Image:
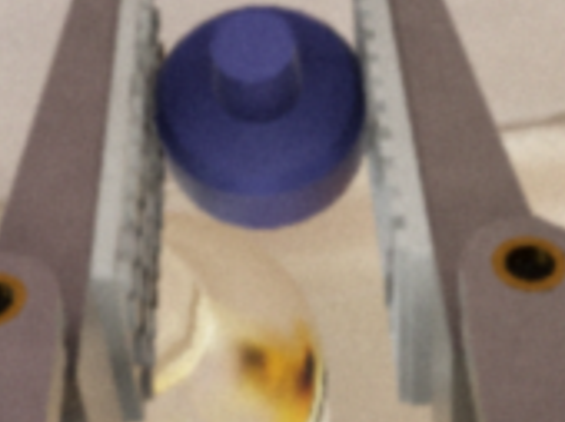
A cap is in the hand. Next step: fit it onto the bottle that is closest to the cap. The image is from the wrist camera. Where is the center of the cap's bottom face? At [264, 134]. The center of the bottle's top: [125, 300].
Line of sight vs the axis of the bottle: 19°
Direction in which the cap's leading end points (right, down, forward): [0.06, 0.47, 0.88]

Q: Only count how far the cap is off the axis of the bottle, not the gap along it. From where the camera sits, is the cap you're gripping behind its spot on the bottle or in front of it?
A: Behind
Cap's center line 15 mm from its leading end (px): [256, 76]

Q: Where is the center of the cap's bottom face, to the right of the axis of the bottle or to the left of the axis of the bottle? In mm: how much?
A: 24.1 mm right
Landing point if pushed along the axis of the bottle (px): [277, 213]
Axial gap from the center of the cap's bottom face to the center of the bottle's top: 27.6 mm
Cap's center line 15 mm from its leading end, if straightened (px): [256, 79]
